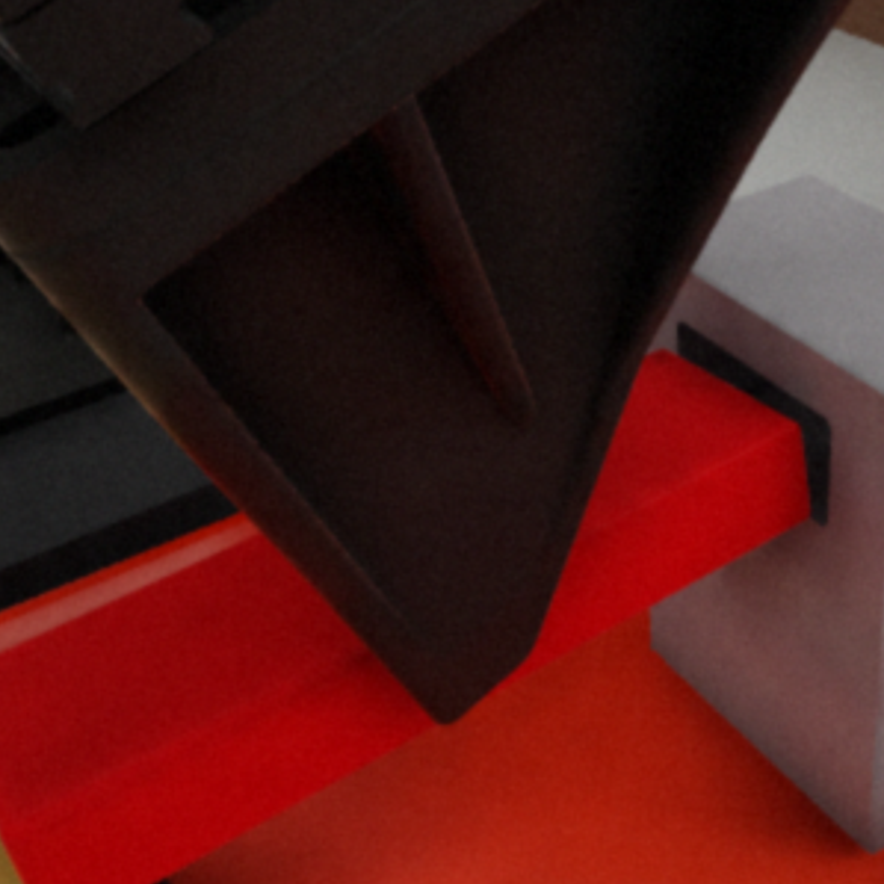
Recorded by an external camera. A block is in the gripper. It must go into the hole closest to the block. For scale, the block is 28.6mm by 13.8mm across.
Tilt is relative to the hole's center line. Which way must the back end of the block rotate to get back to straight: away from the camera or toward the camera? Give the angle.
Toward the camera, 3°

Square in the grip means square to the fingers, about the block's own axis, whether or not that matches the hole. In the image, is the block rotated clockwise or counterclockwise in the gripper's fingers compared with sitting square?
counterclockwise

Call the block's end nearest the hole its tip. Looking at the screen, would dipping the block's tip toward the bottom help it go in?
Yes

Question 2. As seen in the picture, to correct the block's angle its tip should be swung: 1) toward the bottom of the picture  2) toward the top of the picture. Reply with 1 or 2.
1

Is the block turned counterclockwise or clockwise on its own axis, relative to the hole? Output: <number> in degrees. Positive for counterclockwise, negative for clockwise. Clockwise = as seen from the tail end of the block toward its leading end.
6
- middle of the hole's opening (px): [749, 420]
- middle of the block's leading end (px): [737, 427]
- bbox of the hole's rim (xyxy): [676, 317, 831, 530]
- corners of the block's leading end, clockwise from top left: [663, 342], [805, 420], [816, 519], [678, 433]
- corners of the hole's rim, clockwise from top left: [676, 317], [831, 422], [827, 530], [679, 419]
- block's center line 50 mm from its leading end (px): [370, 613]
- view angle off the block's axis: 62 deg
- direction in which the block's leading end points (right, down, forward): [0.79, -0.38, 0.48]
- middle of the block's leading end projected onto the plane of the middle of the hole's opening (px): [747, 423]
